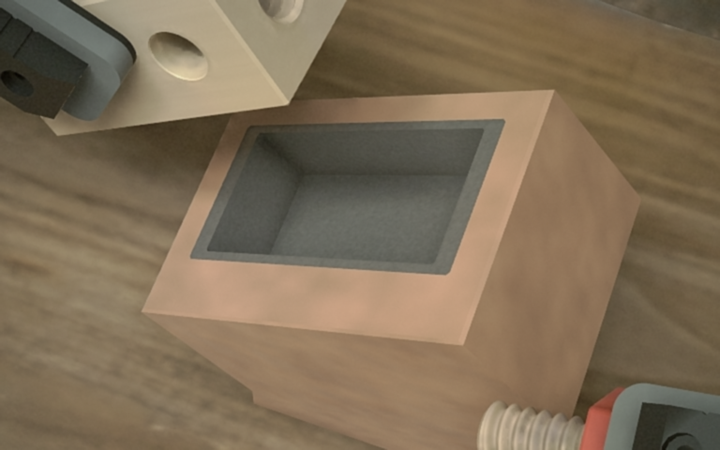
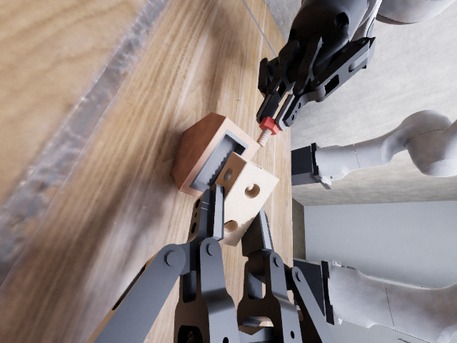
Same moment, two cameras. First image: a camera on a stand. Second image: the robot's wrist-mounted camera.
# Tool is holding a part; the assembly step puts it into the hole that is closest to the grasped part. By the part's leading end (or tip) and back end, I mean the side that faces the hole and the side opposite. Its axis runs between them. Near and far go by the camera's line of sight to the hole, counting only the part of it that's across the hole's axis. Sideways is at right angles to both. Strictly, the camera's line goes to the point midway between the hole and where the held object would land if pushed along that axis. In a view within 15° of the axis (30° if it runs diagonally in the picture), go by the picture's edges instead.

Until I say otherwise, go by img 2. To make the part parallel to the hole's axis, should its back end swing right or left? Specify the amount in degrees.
3.6 deg right

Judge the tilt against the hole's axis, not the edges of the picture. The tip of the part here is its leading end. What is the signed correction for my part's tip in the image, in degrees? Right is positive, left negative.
-3.6°

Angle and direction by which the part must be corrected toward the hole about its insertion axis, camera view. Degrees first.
5.3° clockwise

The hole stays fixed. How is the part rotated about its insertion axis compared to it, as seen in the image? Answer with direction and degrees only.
counterclockwise 5.3 degrees

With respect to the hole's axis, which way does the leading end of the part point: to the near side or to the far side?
far side

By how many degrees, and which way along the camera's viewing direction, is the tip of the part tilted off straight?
9.7° away from the camera

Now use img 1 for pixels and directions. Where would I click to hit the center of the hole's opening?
(338, 192)

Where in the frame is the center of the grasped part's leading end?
(199, 68)

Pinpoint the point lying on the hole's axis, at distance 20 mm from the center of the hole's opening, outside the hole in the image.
(282, 139)

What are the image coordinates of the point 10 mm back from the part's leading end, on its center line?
(170, 30)

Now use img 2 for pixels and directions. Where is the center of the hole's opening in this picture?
(220, 165)

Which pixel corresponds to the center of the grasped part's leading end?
(228, 189)

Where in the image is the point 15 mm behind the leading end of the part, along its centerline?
(234, 198)

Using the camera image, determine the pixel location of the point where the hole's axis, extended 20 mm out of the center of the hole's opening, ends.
(228, 173)

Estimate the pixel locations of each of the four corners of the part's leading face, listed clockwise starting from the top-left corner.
(232, 151), (259, 166), (225, 222), (196, 213)

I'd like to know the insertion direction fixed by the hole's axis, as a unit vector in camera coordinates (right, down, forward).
[-0.43, -0.42, 0.80]

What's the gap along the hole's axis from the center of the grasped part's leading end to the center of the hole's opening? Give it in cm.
3.9 cm

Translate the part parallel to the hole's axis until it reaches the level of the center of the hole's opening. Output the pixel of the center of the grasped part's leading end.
(212, 170)

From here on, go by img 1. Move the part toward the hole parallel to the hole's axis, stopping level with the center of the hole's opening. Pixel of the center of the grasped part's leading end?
(314, 176)

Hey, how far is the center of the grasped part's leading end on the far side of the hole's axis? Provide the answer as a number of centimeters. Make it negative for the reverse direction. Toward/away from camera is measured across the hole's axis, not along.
1.0

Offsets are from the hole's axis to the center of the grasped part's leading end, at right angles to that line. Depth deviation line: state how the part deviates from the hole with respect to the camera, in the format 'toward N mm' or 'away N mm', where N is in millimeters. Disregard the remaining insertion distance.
away 10 mm

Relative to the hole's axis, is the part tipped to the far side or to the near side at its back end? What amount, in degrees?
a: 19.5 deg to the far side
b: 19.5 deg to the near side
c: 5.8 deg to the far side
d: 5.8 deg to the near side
c

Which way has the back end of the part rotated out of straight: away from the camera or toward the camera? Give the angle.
Away from the camera, 5.8°
